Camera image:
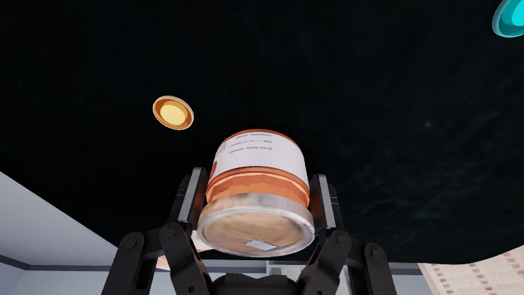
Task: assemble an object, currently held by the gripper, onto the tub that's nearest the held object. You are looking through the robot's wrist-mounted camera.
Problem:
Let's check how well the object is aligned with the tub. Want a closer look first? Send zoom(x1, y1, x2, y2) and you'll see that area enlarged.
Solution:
zoom(160, 85, 370, 295)
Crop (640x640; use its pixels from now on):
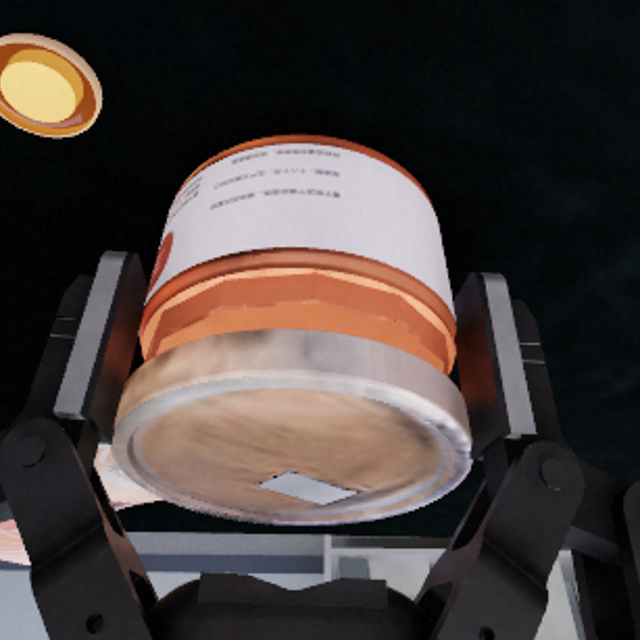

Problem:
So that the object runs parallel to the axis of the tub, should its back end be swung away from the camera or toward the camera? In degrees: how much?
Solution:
0.5° away

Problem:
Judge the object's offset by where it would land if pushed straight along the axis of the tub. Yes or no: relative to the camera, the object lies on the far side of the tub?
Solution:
Yes
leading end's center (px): (293, 423)
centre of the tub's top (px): (296, 389)
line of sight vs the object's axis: 65.2°
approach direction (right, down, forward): [0.02, -0.69, 0.72]
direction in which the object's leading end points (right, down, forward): [0.02, -0.69, 0.73]
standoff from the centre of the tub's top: 6.9 mm
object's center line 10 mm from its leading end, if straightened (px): (291, 464)
